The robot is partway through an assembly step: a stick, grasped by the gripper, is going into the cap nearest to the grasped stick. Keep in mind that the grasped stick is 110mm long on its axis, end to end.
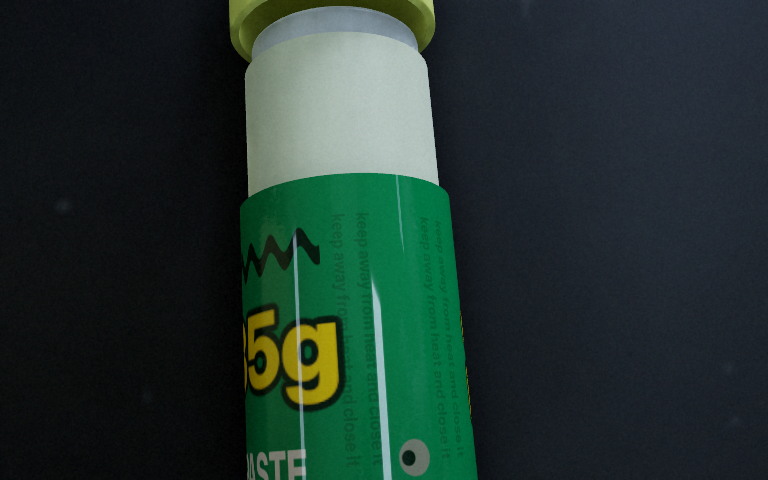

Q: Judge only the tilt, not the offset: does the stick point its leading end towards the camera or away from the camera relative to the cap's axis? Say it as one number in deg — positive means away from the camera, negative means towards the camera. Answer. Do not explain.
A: 1
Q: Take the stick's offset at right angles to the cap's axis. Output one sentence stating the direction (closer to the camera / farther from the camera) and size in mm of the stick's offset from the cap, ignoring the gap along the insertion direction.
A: The stick is 2.0 mm farther from the camera.
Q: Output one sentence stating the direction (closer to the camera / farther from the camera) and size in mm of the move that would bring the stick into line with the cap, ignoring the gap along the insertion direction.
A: Move it 2.0 mm closer to the camera.
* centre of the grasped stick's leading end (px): [335, 49]
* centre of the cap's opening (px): [333, 37]
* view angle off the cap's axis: 62 degrees
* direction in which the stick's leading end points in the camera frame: [-0.07, -0.96, 0.25]
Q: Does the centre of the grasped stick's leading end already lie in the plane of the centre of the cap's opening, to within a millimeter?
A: yes
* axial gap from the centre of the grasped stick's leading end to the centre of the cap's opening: 0.9 mm
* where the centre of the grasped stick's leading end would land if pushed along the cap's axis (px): [334, 43]
